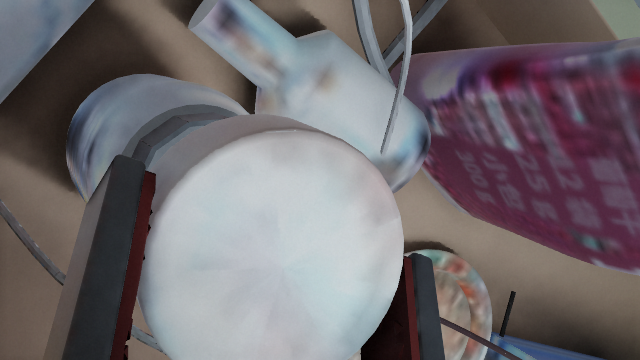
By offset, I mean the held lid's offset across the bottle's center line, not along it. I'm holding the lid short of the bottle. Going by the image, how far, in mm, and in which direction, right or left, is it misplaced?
7.9 mm, left
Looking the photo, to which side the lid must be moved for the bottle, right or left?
Right
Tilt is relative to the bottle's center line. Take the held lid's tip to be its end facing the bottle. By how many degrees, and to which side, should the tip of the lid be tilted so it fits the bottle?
3.2° to the left
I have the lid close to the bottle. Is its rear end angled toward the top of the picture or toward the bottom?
Bottom
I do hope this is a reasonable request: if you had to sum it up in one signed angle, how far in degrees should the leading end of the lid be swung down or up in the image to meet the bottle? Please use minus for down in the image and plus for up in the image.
-2.0°
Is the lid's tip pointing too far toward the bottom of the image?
No
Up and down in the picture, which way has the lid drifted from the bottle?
Up
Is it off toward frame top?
Yes
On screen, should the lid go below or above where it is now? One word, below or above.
below
